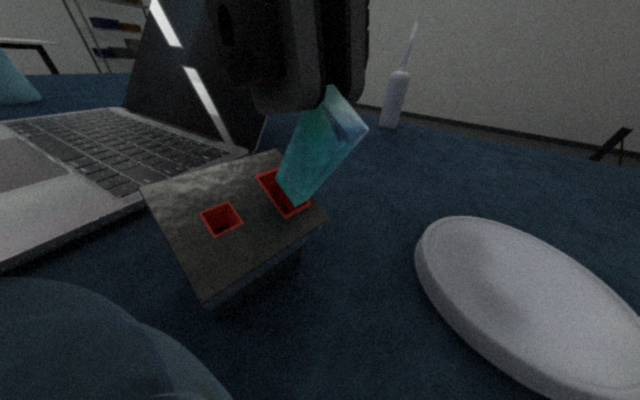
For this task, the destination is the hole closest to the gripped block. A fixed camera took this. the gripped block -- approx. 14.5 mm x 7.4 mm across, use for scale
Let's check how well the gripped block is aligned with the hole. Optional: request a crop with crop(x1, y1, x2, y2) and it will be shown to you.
crop(220, 60, 420, 260)
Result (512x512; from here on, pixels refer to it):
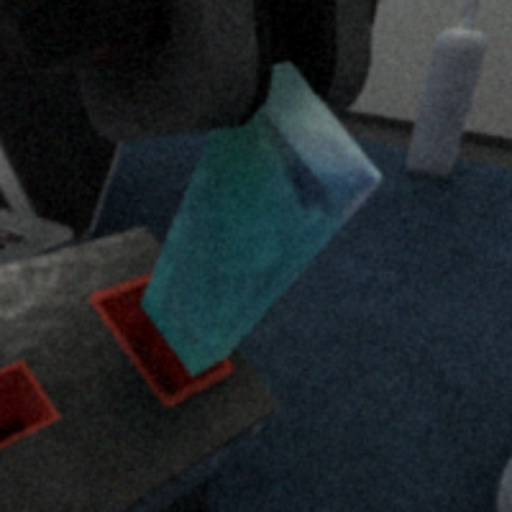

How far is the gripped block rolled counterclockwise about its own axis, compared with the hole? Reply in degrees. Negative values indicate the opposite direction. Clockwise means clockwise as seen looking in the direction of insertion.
3

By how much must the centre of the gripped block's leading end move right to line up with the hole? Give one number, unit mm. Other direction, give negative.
-2.7

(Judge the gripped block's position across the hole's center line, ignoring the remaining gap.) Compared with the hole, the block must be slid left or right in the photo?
Left

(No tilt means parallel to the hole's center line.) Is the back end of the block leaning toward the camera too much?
Yes

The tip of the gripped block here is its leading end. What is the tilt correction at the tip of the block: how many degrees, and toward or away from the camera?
6° toward the camera

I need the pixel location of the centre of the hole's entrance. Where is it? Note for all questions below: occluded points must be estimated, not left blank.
(163, 333)

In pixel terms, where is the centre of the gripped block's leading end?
(183, 330)

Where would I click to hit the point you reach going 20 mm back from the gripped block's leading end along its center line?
(226, 262)

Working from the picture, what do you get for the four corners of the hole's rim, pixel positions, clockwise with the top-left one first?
(97, 301), (161, 277), (226, 365), (165, 398)

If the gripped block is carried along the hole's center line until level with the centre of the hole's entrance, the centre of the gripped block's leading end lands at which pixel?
(177, 342)
